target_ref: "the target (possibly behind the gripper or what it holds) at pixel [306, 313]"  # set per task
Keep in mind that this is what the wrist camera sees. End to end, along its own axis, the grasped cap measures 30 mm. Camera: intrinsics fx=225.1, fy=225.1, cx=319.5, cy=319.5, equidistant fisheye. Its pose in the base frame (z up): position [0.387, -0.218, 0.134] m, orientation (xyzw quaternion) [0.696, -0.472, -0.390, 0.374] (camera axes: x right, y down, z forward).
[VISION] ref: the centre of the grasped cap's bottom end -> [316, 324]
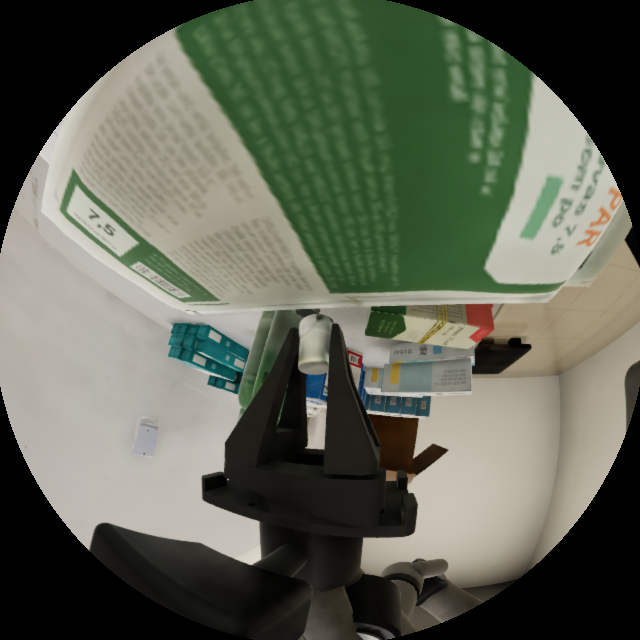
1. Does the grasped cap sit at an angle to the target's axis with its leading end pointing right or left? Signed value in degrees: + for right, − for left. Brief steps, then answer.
Leading end at [316, 324]
20 mm back along its center line: [314, 353]
If it were straight, that would be at [310, 355]
The difference has a component of 4.0 px right
At about 1.77 px/mm, that's 4.0 / 1.77 = 2.3 mm
Its tail end leans asin(2.3 / 20) = 7° that way, so its leading end points left
So: -7
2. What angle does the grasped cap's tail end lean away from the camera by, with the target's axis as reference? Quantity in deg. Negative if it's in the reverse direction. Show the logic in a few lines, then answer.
If it were straight, the grasped cap would be seen about 67° from end-on
It's seen about 54° from end-on
Its tail end leans 67 - 54 = 13° toward the camera, so its leading end points away from the camera
So: -13
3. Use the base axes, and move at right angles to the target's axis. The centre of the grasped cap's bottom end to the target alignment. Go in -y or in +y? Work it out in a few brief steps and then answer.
Move right ≈ -7.9 mm, along [0.13, -0.99, 0.00]
Move away from the camera ≈ 1.0 mm, along [-0.99, -0.13, 0.00]
y: -7.9 × -0.99 + 1.0 × -0.13 = 7.7 mm
So: +y
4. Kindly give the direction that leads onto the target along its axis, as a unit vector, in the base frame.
[0.00, 0.00, -1.00]
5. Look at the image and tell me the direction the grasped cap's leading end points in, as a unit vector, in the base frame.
[-0.23, 0.08, -0.97]
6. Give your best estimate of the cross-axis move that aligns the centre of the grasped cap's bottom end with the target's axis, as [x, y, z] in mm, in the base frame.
[-2.0, 7.8, 0.0]
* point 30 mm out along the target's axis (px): [295, 359]
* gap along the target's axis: 6.0 mm
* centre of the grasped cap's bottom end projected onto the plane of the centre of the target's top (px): [318, 315]
